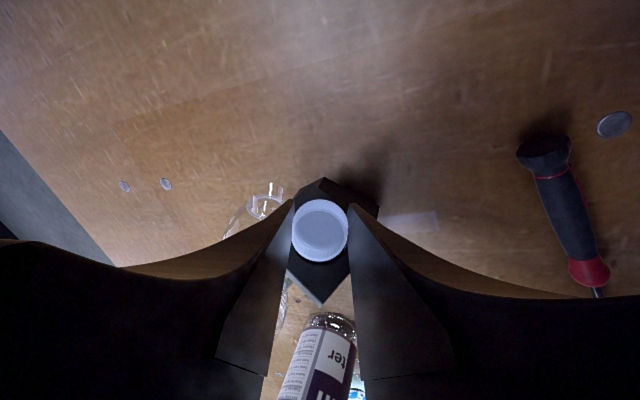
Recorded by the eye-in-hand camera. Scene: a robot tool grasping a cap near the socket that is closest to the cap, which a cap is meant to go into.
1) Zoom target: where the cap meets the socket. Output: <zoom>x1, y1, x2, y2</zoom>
<zoom>260, 170, 380, 290</zoom>
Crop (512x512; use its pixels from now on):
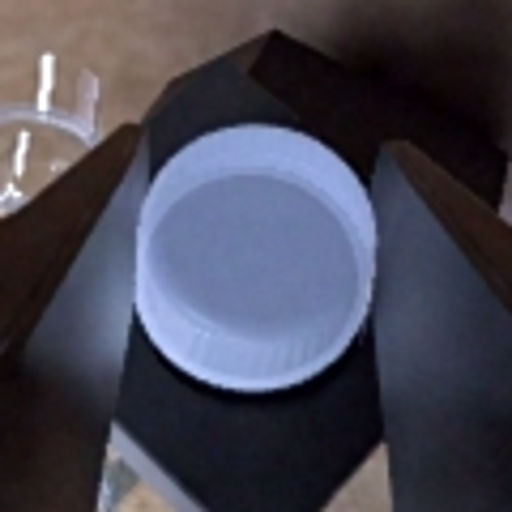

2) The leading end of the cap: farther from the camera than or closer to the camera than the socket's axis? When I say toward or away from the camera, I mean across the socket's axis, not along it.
Closer

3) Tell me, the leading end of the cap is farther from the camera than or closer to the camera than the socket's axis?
Closer

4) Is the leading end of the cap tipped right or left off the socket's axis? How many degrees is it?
0 deg

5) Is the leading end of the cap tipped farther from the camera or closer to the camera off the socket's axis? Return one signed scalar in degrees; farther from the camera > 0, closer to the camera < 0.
0

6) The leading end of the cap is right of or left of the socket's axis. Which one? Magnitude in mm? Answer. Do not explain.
Left, 0.8 mm

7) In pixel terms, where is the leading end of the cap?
[251, 271]

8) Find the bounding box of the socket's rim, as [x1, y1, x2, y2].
[137, 184, 370, 407]

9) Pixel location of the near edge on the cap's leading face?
[230, 388]

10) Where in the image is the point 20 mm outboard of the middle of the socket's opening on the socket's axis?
[265, 230]

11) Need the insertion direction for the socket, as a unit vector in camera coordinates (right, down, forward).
[-0.06, 0.47, 0.88]

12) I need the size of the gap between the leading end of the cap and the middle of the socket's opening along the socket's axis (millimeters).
12.8 mm

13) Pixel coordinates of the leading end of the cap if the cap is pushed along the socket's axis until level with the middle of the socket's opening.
[245, 307]
